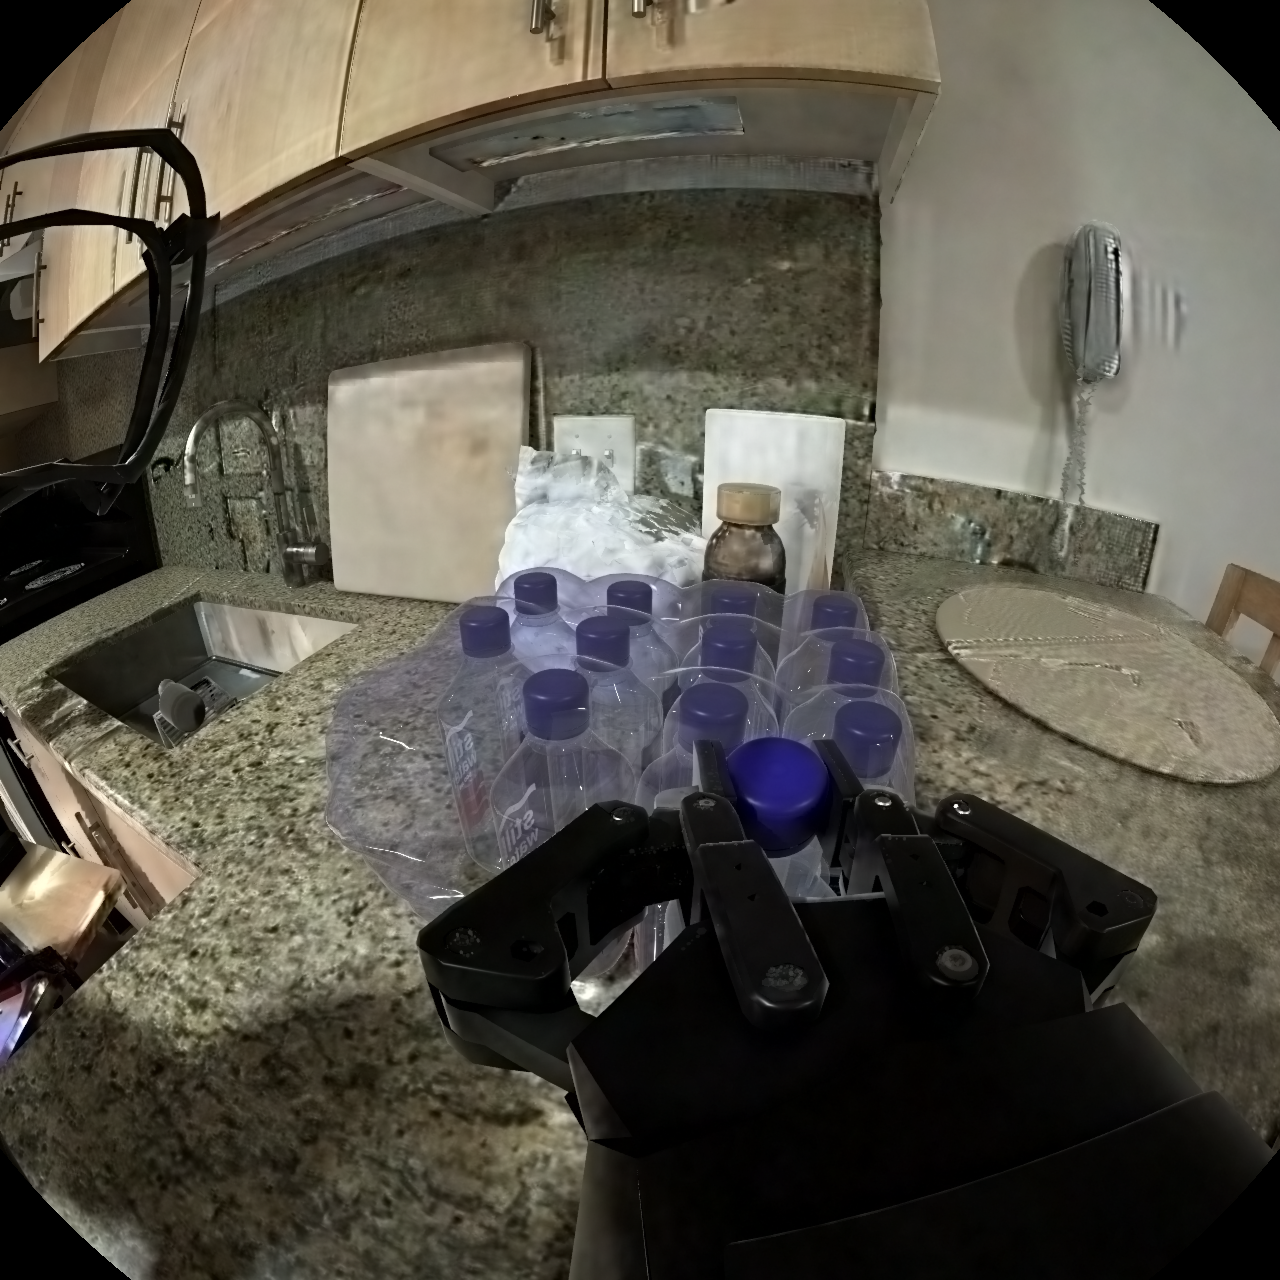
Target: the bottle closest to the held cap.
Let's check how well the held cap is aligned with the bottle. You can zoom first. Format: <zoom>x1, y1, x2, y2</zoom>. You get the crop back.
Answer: <zoom>660, 710, 900, 950</zoom>
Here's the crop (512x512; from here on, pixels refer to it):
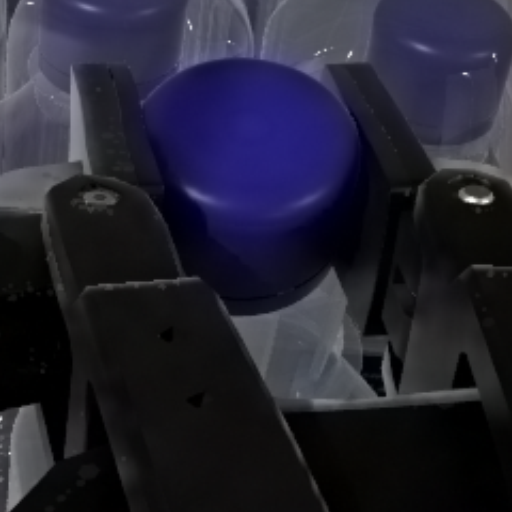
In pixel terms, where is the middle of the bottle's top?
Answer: (275, 253)
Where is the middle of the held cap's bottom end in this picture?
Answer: (231, 229)
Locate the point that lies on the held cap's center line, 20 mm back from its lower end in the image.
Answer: (249, 128)
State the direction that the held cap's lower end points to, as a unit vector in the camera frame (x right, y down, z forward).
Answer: [0.05, 0.84, 0.55]
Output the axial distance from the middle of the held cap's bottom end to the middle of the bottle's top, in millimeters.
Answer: 4.6 mm
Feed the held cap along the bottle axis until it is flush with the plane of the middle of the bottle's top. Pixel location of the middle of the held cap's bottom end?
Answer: (227, 254)
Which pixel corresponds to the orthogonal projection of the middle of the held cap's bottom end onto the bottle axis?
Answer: (281, 228)
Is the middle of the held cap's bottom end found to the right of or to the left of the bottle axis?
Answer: Left
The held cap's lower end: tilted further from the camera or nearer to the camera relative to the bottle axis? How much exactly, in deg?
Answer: Further, 9°
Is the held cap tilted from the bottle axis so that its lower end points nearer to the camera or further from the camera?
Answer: Further
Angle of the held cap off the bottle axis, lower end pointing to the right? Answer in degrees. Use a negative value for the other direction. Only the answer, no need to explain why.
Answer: 0
